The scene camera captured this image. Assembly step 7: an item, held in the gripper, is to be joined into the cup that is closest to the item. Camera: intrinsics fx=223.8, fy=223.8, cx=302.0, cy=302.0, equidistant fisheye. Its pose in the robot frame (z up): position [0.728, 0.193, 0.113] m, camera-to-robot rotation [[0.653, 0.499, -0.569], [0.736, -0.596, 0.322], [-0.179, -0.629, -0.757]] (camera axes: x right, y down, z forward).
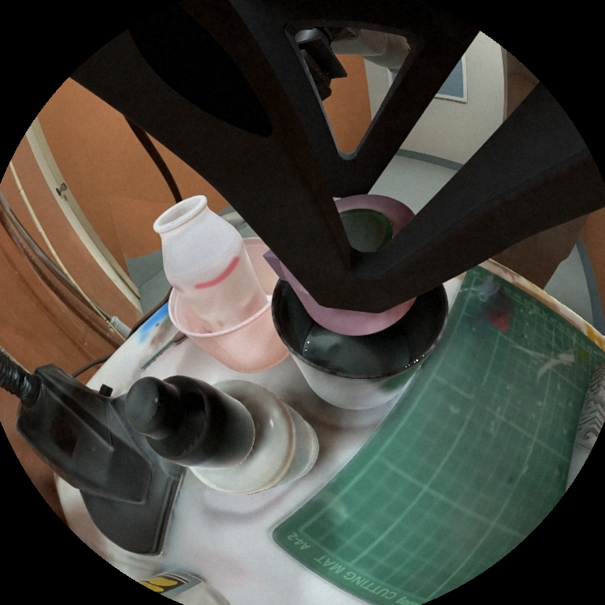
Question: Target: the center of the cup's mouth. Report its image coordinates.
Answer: (360, 289)
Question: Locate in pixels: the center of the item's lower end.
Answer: (359, 277)
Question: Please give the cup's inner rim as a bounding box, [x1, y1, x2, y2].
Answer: [273, 238, 445, 374]
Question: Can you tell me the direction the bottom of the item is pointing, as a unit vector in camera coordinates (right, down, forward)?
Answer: [0.39, 0.54, 0.75]
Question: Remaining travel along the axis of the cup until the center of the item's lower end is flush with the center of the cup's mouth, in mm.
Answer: 6.1 mm
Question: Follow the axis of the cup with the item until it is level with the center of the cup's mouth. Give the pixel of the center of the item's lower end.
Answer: (359, 290)
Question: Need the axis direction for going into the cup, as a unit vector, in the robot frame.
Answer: [0.00, 0.00, -1.00]
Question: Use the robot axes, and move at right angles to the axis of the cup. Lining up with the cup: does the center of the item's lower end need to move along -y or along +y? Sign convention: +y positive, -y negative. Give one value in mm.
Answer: 0.3
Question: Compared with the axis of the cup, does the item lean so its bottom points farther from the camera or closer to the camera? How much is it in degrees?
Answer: Farther, 5.9 degrees
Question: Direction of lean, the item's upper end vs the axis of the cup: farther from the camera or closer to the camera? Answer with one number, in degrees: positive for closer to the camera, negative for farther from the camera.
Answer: 5.9
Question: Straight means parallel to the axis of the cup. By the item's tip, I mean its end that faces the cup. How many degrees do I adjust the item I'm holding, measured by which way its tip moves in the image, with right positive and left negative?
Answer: -11.9°
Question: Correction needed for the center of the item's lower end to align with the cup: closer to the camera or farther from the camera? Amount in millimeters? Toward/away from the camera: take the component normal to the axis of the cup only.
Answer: Farther, 0.2 mm
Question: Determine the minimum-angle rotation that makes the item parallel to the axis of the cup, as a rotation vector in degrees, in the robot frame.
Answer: [-12, 6, 0]
